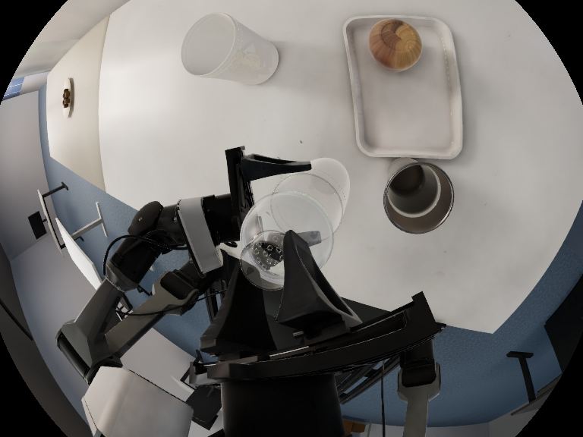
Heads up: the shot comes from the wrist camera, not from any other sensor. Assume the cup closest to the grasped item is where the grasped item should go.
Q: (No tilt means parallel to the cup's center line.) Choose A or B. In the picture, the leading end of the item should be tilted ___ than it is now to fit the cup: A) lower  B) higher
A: B
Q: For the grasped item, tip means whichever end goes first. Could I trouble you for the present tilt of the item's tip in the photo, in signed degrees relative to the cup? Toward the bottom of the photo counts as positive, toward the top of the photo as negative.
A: +10°
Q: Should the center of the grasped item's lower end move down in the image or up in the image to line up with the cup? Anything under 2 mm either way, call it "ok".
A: up
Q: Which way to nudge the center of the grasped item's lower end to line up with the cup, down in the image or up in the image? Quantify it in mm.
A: up, 7.7 mm
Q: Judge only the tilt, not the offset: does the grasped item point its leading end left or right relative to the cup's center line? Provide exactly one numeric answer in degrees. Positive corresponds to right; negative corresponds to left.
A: -5
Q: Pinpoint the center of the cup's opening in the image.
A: (305, 210)
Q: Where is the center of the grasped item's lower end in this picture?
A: (291, 231)
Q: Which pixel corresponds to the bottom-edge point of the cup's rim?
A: (304, 241)
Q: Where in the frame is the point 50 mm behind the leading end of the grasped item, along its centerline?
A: (276, 251)
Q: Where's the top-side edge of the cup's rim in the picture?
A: (306, 174)
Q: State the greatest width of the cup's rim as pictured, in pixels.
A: 73 px
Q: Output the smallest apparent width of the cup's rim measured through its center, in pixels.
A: 64 px
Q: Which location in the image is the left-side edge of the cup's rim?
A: (271, 205)
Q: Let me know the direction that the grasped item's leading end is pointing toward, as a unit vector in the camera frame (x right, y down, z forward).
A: [0.24, -0.27, 0.93]
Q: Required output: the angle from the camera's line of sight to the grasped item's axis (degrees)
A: 24°
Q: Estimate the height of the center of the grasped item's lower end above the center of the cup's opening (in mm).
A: 37.1 mm
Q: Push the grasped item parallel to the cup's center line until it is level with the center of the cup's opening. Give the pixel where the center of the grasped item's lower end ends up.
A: (302, 215)
